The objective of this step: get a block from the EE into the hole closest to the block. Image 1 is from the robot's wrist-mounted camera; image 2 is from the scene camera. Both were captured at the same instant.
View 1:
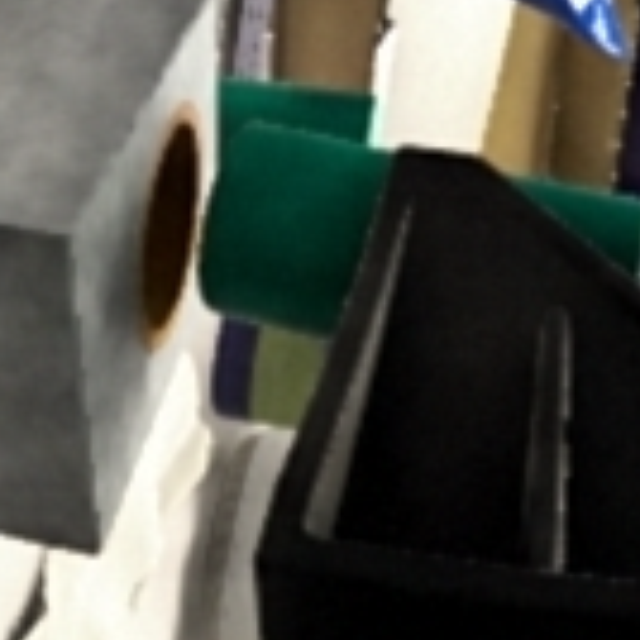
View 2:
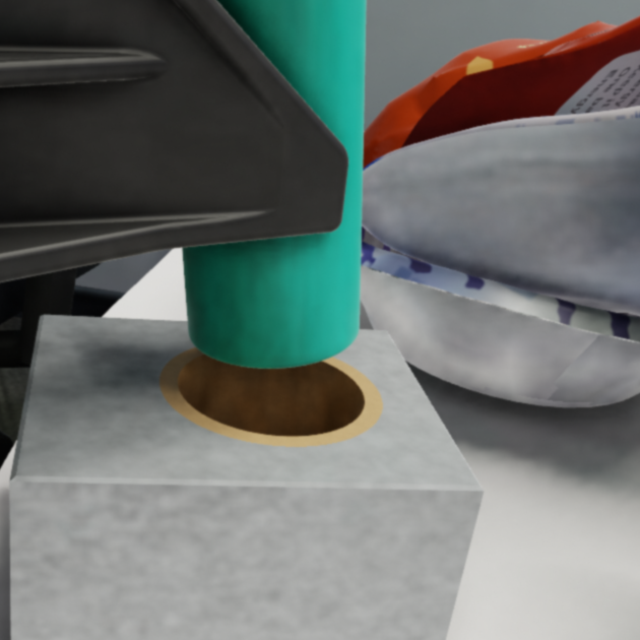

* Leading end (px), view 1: [232, 216]
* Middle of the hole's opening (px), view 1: [173, 226]
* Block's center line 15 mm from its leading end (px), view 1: [328, 238]
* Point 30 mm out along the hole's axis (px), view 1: [368, 253]
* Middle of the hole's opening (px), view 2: [271, 388]
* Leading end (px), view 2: [273, 331]
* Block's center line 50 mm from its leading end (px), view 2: [265, 29]
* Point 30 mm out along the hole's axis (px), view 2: [292, 223]
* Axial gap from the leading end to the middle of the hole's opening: 9 mm
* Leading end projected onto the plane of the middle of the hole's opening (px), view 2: [267, 378]
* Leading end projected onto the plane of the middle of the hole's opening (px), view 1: [172, 208]

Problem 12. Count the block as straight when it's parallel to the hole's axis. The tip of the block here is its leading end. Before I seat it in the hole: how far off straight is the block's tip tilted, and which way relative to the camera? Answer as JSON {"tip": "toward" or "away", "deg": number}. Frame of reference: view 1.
{"tip": "away", "deg": 6}

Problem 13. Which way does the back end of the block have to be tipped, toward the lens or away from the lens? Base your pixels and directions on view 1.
Away from the lens

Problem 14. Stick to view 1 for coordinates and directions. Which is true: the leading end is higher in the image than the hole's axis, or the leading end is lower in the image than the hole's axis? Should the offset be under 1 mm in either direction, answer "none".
Higher

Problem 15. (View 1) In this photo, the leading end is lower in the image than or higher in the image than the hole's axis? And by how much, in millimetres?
Higher, 3 mm

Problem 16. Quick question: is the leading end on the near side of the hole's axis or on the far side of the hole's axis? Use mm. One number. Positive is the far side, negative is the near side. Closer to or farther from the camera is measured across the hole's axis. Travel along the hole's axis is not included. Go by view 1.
-2

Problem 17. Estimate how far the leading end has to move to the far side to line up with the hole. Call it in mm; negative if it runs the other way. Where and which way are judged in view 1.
+2

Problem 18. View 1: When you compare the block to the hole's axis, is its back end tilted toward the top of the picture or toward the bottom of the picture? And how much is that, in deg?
Down, 5°

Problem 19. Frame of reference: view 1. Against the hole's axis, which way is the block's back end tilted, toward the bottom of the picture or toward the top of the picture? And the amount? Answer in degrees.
Down, 5°

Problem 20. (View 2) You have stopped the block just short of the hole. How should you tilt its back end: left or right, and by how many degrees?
Right, 8°

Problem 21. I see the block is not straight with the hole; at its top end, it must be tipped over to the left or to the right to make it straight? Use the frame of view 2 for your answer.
It must be tipped to the right.
